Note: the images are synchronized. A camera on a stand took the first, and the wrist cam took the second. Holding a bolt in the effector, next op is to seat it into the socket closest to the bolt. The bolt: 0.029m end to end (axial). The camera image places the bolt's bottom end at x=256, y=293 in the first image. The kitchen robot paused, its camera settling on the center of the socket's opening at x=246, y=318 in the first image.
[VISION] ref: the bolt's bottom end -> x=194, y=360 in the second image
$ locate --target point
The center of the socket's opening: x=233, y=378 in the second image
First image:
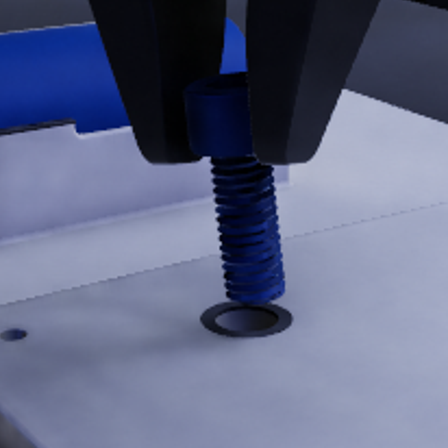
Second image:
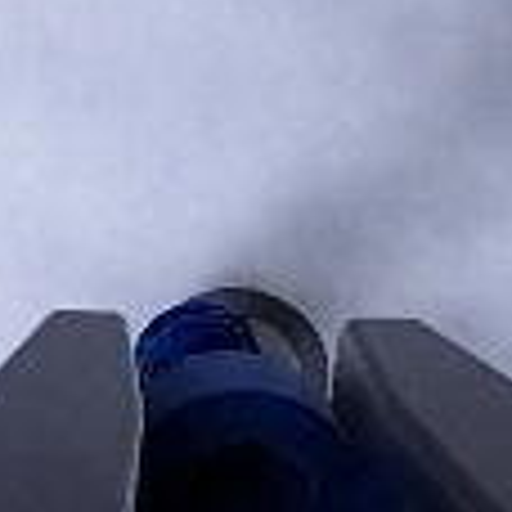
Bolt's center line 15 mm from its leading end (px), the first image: x=243, y=185
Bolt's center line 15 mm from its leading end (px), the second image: x=215, y=429
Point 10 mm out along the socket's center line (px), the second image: x=230, y=427
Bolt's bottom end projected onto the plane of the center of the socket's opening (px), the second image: x=197, y=338
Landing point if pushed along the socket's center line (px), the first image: x=255, y=329
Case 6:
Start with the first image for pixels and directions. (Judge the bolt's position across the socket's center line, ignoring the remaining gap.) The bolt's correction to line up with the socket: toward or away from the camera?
Away
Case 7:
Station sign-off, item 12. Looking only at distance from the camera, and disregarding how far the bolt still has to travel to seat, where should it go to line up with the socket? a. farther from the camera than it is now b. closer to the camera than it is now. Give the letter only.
a
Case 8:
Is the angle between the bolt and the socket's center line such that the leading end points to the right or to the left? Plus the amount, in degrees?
7° right
